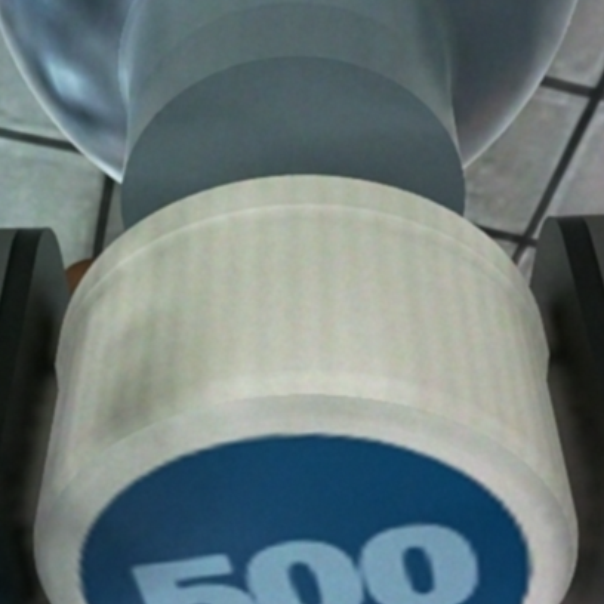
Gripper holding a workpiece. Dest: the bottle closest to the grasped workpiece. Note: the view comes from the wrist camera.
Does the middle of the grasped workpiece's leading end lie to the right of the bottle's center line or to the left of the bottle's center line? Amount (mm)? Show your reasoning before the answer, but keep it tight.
Leading end at [300, 371], bottle at [291, 211]
Gap along the axis ≈ 14.8 mm
Pushed straight on, it lands at [294, 233]
Its miss has a component of 2.3 px to the right
Scale that way ≈ 13.65 px/mm
Offset = 2.3 / 13.65 = 0.2 mm
Answer: Right, 0.2 mm
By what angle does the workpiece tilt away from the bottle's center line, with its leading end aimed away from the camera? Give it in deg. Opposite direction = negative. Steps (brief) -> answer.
If it were straight, the workpiece would be seen about 44° from end-on
It's seen about 44° from end-on
Its rear end leans 44 - 44 = 0°
Answer: 0
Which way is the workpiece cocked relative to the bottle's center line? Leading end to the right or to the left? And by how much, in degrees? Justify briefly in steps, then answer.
Leading end at [300, 371]
10 mm back along its center line: [301, 488]
If it were straight, that would be at [304, 487]
The difference has a component of 2.3 px to the left
At about 16.85 px/mm, that's 2.3 / 16.85 = 0.1 mm
Its rear end leans asin(0.1 / 10) = 1° that way, so its leading end points to the right
Answer: Right, 1°
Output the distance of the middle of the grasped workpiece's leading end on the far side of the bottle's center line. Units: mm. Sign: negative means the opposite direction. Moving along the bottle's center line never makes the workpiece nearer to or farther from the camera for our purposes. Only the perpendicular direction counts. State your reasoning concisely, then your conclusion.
Leading end at [300, 371], bottle at [291, 211]
Gap along the axis ≈ 14.8 mm
Pushed straight on, it lands at [294, 233]
Its miss has a component of 21.8 px further from the camera
Scale that way ≈ 11.03 px/mm
Offset = 21.8 / 11.03 = 2.0 mm
Answer: 2.0
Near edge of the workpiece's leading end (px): [293, 172]
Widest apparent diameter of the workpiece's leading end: 484 px
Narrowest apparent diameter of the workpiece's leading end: 348 px
